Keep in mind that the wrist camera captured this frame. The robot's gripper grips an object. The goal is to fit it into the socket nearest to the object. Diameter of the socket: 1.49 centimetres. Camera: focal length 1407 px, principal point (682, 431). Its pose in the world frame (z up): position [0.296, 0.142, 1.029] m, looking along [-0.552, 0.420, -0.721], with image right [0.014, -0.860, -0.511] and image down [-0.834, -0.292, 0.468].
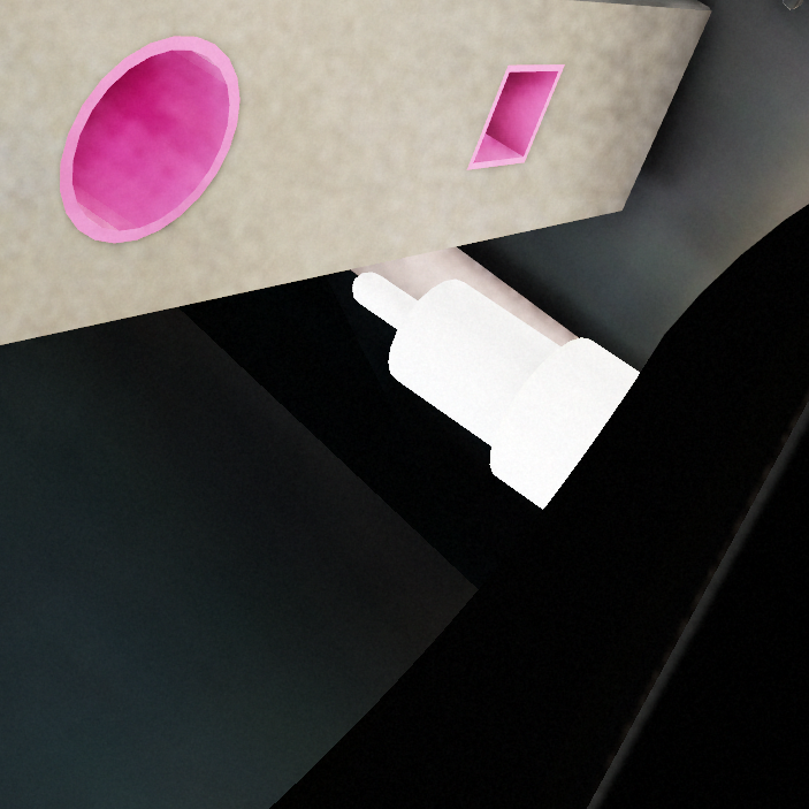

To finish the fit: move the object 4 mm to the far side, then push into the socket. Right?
Not yet. That move goes the wrong way. Shift the object 4 mm to the near side. Then push it straight in.

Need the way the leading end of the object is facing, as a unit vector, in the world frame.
[0.29, 0.96, -0.03]

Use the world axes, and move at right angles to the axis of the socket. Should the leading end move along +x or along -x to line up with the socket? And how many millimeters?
+x, 3 mm

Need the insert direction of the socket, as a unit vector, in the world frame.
[0.30, 0.95, 0.00]

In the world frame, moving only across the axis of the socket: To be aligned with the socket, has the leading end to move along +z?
yes

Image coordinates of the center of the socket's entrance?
(154, 142)

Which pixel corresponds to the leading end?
(356, 280)

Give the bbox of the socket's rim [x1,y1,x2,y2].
[72, 50, 229, 230]

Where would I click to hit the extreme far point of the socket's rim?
(205, 176)

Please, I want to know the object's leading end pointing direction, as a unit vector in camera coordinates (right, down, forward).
[-0.80, -0.53, 0.26]

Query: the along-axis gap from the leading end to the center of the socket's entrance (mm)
18 mm

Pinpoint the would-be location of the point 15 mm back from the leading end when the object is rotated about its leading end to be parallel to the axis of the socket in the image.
(515, 386)

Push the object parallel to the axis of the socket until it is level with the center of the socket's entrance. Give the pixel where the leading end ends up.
(183, 165)

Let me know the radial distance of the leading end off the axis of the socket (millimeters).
4 mm
